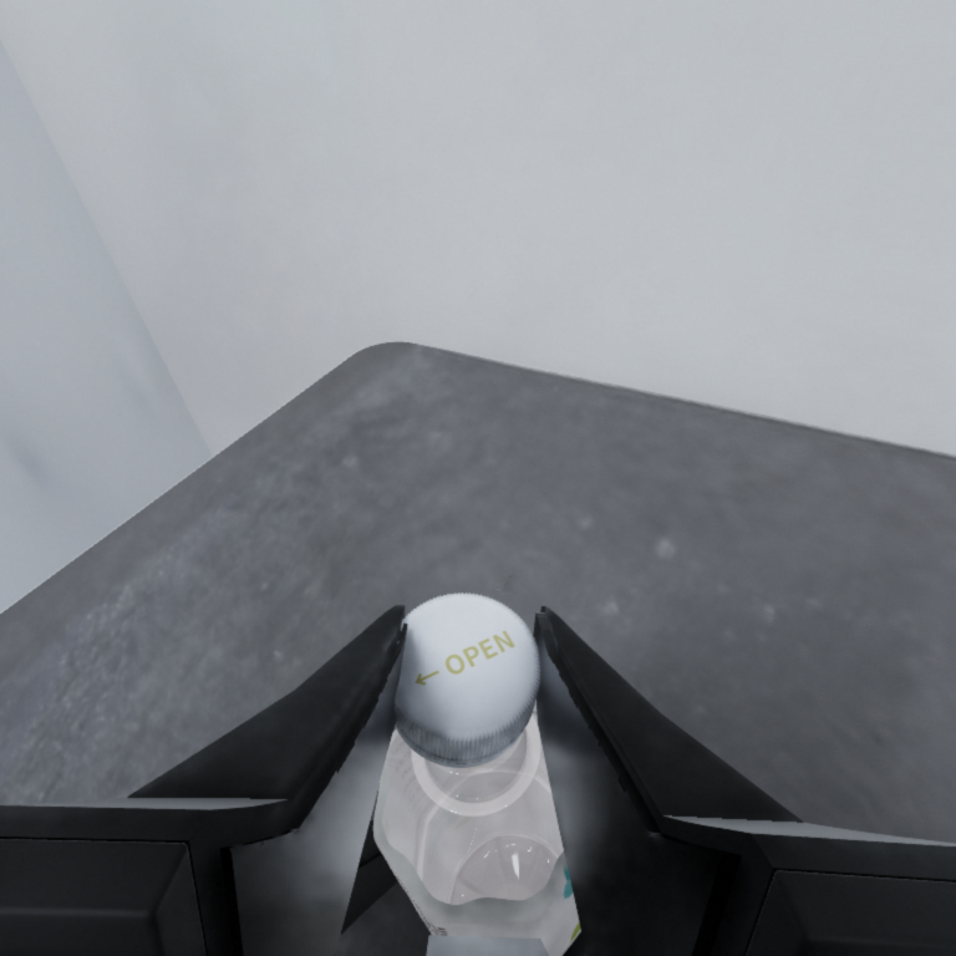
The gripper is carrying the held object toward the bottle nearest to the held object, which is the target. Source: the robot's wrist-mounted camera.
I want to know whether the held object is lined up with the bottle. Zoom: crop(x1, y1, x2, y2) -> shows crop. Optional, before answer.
crop(330, 590, 580, 840)
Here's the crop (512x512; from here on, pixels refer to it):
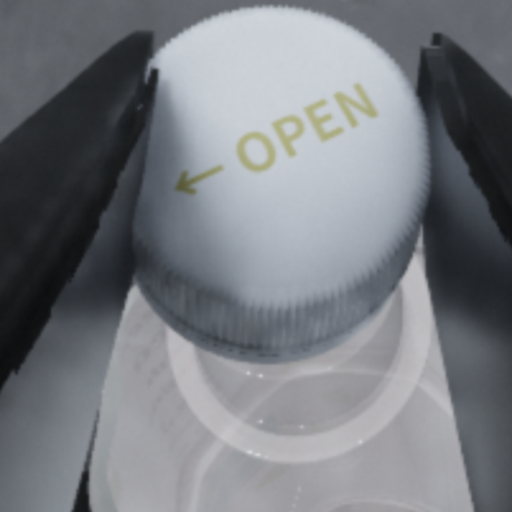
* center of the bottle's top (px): [286, 260]
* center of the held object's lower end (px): [268, 207]
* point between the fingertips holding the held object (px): [275, 88]
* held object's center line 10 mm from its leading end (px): [272, 163]
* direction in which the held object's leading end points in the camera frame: [-0.06, 0.69, 0.72]
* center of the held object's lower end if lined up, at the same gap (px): [273, 204]
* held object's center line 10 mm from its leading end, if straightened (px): [256, 156]
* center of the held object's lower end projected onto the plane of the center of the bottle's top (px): [281, 263]
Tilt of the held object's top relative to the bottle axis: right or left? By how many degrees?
right, 8°
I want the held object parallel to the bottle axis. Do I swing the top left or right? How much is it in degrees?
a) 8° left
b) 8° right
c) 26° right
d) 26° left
a
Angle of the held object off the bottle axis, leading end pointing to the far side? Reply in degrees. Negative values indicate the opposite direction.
6
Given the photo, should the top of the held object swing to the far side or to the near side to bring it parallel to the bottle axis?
far side
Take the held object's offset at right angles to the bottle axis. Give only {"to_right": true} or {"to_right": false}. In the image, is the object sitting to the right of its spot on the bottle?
{"to_right": false}
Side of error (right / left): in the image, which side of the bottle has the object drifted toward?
Left
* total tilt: 10°
